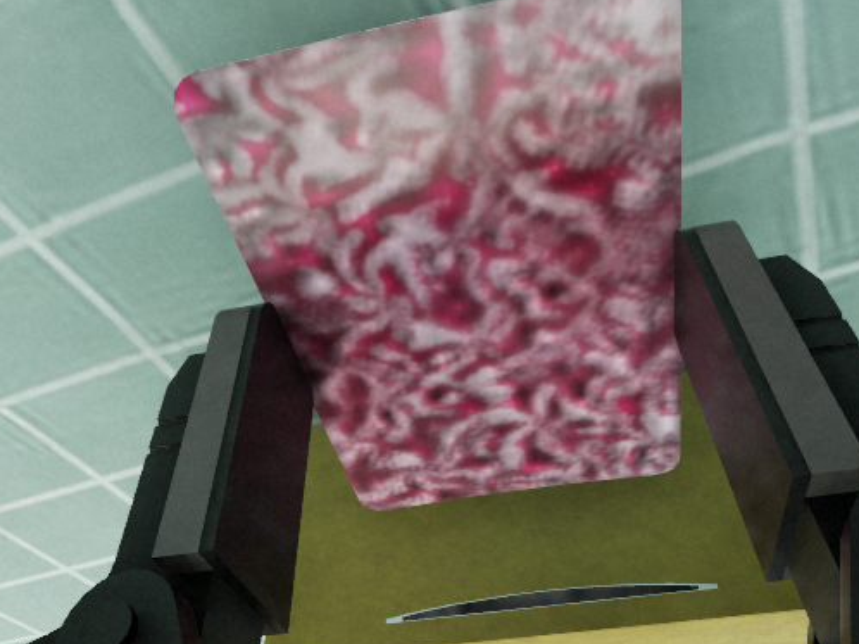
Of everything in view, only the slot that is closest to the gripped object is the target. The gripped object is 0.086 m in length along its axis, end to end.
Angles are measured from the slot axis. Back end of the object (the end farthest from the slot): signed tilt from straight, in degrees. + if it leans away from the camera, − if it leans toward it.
4.2°

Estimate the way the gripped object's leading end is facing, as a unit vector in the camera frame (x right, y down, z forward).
[0.22, 0.76, 0.61]

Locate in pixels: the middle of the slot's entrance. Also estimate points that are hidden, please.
(545, 598)

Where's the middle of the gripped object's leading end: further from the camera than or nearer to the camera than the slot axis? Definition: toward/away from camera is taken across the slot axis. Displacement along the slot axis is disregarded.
further

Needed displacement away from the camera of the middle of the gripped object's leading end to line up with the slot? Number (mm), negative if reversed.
-7.6

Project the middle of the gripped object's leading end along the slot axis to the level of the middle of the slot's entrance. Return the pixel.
(534, 562)

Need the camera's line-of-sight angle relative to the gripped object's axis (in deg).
34.4°

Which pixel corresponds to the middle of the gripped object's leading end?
(517, 491)

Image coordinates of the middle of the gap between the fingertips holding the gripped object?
(477, 327)

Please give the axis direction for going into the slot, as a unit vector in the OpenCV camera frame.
[0.22, 0.71, 0.67]

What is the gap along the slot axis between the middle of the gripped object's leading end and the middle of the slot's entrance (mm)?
28.5 mm
